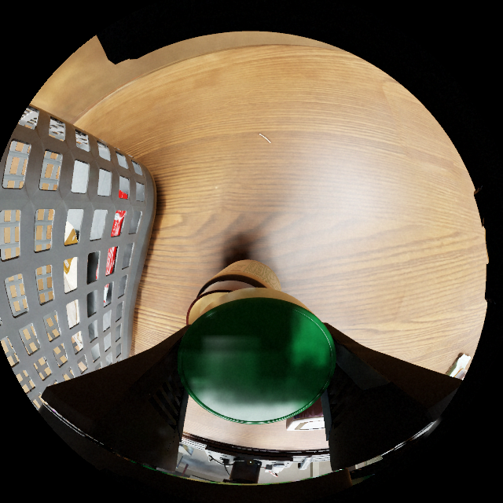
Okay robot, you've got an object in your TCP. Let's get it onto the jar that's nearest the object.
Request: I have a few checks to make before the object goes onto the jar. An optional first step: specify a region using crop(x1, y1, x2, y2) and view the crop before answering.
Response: crop(90, 210, 350, 470)
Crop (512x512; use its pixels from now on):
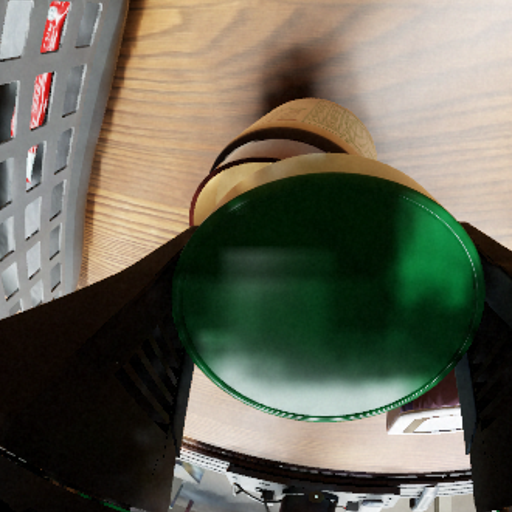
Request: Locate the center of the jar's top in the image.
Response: [271, 241]
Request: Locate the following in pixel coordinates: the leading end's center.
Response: [327, 281]
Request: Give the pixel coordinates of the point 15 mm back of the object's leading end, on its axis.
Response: [329, 313]
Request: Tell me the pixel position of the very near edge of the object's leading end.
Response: [370, 158]
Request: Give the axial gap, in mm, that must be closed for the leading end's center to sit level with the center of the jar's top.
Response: 22.7 mm
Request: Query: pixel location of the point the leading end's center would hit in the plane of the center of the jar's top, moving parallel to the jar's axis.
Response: [337, 235]
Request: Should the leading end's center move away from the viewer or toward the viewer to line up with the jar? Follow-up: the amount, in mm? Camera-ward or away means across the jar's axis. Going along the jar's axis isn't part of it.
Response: 10.8 mm away
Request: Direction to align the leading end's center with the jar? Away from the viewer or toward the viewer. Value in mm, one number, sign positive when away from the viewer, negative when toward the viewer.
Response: +10.8
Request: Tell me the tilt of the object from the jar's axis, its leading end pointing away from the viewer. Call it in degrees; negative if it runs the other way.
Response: +13
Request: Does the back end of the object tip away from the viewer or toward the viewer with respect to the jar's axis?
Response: toward
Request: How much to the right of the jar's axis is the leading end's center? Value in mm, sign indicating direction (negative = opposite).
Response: +18.5
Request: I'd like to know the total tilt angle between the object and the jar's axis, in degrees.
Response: 14
